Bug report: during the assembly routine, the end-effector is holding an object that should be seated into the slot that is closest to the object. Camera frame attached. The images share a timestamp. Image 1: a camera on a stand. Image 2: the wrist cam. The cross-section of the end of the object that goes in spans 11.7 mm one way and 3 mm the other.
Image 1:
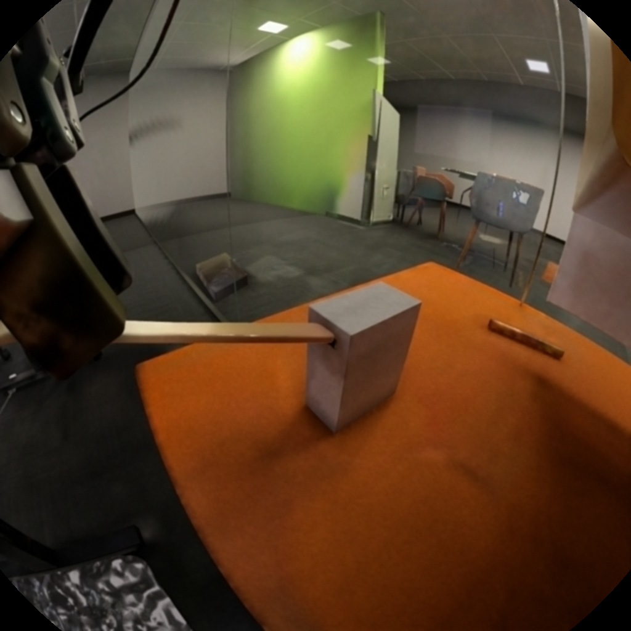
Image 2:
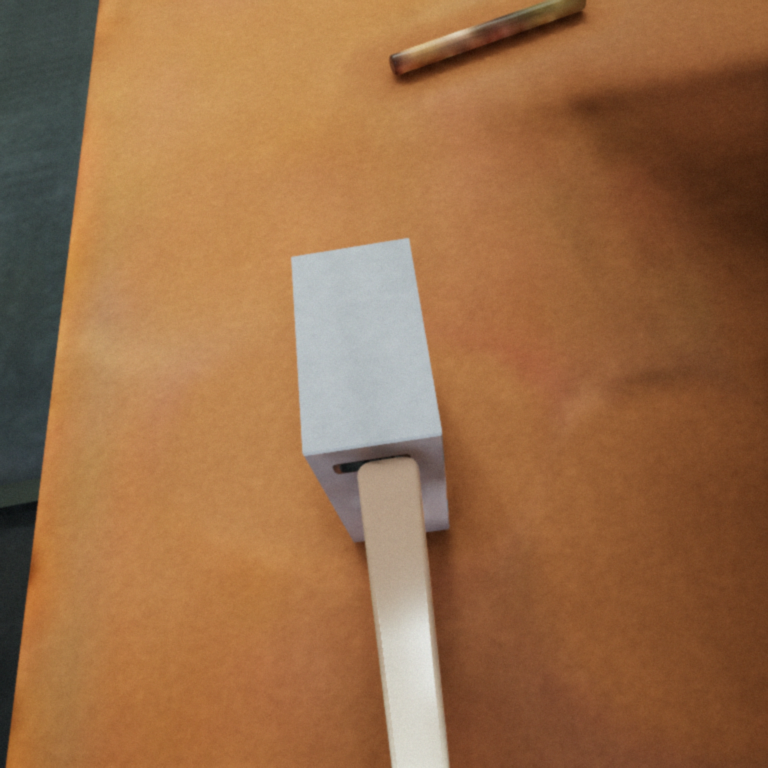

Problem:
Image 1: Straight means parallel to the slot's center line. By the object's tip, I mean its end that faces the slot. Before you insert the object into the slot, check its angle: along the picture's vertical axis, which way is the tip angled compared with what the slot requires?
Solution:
Down
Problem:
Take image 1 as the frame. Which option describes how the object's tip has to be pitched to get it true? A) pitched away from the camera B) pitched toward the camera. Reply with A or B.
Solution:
B
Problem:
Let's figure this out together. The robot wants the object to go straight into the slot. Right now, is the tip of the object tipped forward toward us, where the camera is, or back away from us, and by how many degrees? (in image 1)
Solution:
Back away from us, 16 degrees.
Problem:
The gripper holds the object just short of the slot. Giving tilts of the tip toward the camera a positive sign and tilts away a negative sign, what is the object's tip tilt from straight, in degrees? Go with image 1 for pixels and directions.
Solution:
-16°
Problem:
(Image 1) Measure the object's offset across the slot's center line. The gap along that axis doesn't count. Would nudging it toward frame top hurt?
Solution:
Yes
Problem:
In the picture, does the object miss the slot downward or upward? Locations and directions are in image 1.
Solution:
It misses upward in the picture.
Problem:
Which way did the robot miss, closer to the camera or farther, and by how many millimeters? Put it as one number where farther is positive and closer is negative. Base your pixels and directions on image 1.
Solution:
-6 mm
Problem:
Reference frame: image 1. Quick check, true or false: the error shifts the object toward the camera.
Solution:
True
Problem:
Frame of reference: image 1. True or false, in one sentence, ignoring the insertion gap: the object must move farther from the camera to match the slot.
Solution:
True, it must move farther from the camera.
